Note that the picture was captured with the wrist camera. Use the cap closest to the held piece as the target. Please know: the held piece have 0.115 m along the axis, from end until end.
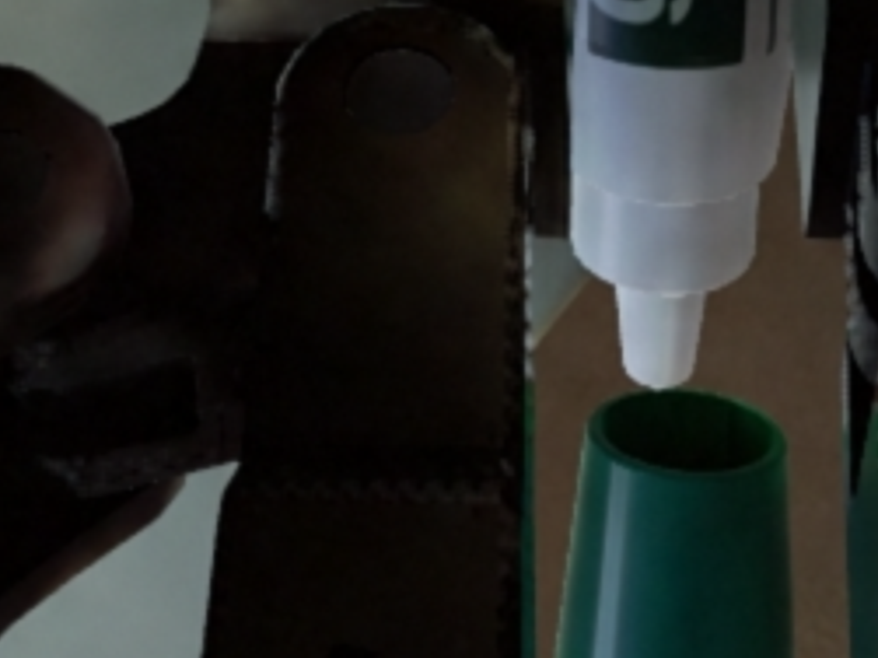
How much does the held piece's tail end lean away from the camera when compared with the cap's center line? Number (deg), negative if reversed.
-11
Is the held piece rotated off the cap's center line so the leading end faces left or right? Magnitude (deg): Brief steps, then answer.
Leading end at (657, 389)
20 mm back along its center line: (666, 150)
If it were straight, that would be at (670, 129)
The difference has a component of 2.5 px left
At about 14.31 px/mm, that's 2.5 / 14.31 = 0.2 mm
Its tail end leans asin(0.2 / 20) = 1° that way, so its leading end points right
=> Right, 1 deg
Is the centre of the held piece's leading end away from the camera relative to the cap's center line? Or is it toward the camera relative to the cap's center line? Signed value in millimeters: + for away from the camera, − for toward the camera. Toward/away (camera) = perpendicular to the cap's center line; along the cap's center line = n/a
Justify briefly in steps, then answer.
Leading end at (657, 389), cap at (686, 430)
Gap along the axis ≈ 5.5 mm
Pushed straight in, it lands at (654, 458)
Its miss has a component of 31.6 px toward the camera
Scale that way ≈ 6.2 px/mm
Offset = 31.6 / 6.2 = 5.1 mm
=> -5.1
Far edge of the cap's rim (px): (687, 391)
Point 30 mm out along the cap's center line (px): (706, 50)
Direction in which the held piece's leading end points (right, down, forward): [0.03, 0.93, 0.36]
